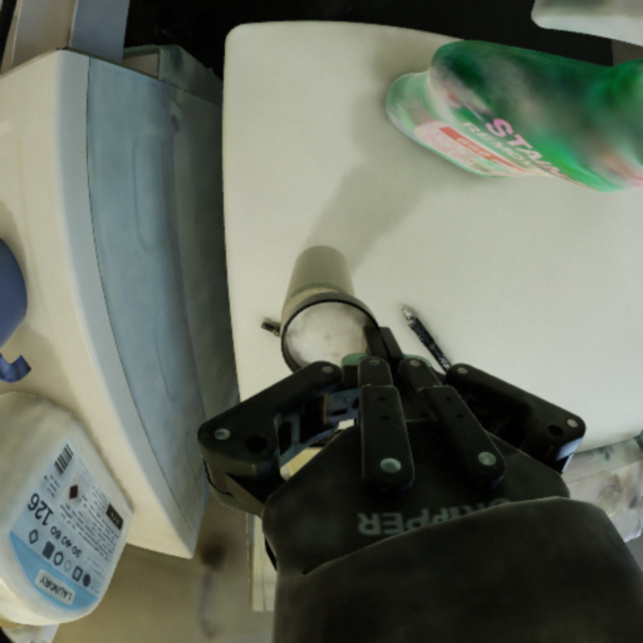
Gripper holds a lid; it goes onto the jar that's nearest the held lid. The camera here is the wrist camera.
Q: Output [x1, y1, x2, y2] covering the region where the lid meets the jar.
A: [280, 230, 460, 410]
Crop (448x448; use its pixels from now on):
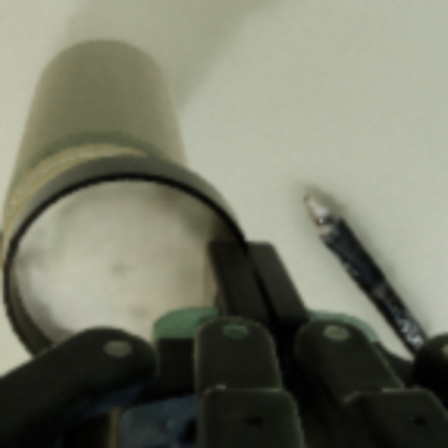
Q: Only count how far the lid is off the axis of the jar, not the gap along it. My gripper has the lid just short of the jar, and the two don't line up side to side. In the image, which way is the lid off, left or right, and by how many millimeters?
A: Right, 6.2 mm
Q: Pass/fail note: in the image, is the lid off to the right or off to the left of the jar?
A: Off to the right
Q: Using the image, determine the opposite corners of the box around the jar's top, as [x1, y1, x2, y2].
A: [0, 175, 199, 346]
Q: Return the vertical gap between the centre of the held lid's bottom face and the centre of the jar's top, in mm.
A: 2.8
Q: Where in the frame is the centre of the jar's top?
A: (99, 266)
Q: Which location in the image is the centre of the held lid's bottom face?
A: (128, 265)
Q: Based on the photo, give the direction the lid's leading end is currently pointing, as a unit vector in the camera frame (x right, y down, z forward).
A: [0.00, -0.38, 0.93]
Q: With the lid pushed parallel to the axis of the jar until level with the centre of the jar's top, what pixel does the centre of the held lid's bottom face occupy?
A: (127, 258)
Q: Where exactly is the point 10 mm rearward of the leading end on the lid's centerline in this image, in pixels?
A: (129, 286)
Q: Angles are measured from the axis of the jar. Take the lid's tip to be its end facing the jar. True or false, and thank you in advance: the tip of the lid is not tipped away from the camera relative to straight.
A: False
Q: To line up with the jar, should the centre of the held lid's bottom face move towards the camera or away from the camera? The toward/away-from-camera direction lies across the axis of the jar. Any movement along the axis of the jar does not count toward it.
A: Away
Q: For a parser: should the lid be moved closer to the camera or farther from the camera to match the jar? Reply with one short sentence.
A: It should be moved farther from the camera.
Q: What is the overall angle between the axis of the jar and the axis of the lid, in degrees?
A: 5.8
